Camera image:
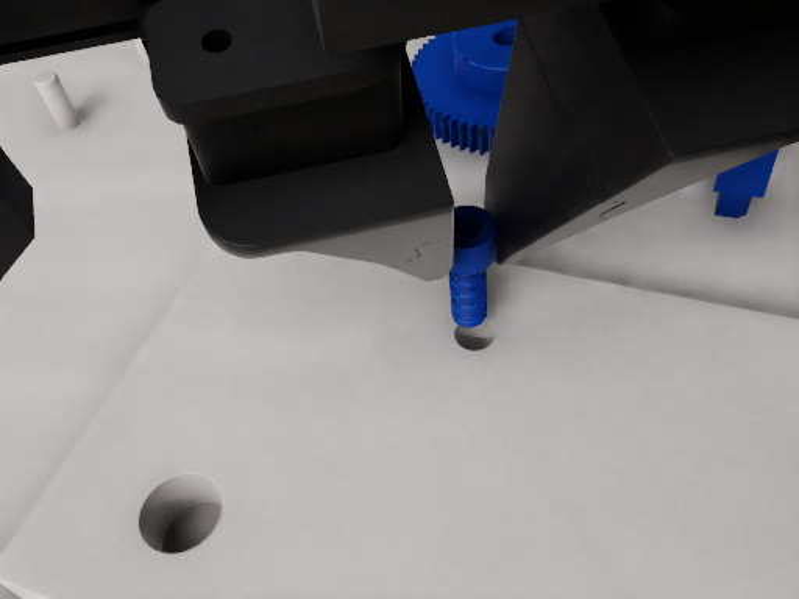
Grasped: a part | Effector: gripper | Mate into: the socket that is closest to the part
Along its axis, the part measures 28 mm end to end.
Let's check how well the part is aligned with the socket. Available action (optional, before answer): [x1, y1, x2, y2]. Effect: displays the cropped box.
[370, 210, 560, 400]
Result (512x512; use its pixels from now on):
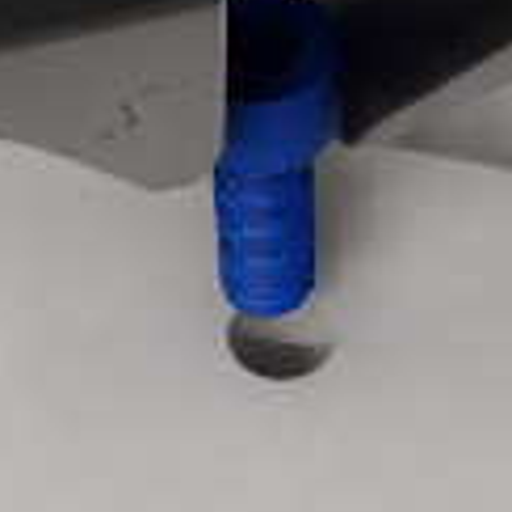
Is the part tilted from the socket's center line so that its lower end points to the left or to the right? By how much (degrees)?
1° left
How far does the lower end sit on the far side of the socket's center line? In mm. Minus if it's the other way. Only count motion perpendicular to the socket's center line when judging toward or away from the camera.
4.3
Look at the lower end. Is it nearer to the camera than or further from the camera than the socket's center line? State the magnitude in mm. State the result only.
4.3 mm further
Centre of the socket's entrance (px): [282, 333]
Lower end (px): [267, 280]
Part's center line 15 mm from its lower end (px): [262, 161]
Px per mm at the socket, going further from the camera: 9.6
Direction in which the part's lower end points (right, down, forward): [0.09, 0.64, 0.77]
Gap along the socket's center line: 1.9 mm
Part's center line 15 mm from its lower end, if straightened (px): [258, 161]
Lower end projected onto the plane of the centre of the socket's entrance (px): [268, 294]
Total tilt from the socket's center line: 1°
